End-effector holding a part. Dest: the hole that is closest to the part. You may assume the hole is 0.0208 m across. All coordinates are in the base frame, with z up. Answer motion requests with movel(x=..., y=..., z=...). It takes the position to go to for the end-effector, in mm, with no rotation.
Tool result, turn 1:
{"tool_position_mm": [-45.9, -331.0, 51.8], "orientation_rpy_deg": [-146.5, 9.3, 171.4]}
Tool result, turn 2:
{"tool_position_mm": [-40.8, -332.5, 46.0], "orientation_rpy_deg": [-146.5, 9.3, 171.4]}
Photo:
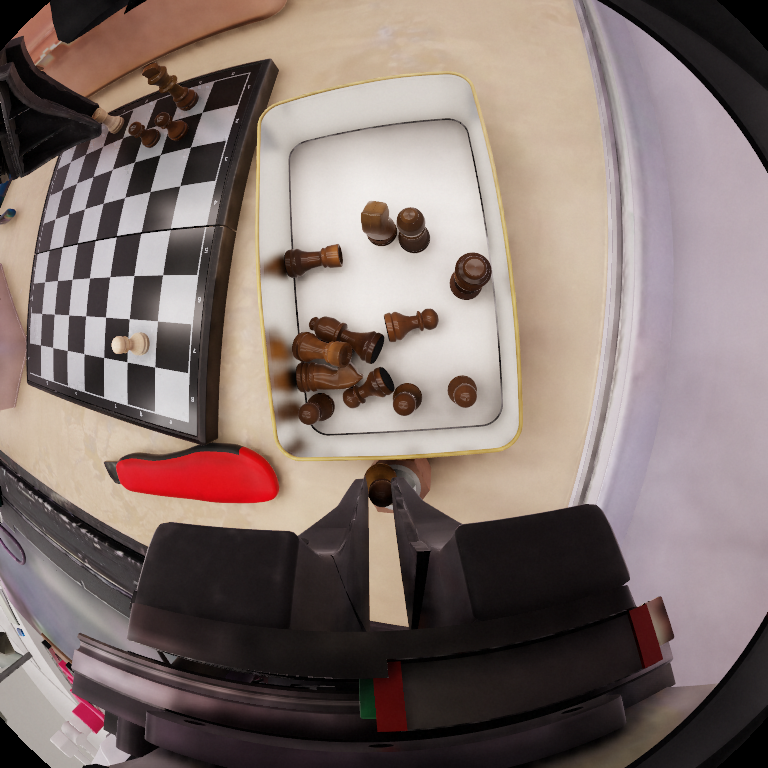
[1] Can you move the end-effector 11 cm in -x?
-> movel(x=-150.8, y=-332.5, z=46.0)

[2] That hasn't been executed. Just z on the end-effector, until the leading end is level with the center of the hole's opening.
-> movel(x=-40.8, y=-332.5, z=39.8)

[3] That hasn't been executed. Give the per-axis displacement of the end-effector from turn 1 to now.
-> [5.1, -1.5, -5.8]

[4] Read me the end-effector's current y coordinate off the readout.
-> -332.5 mm
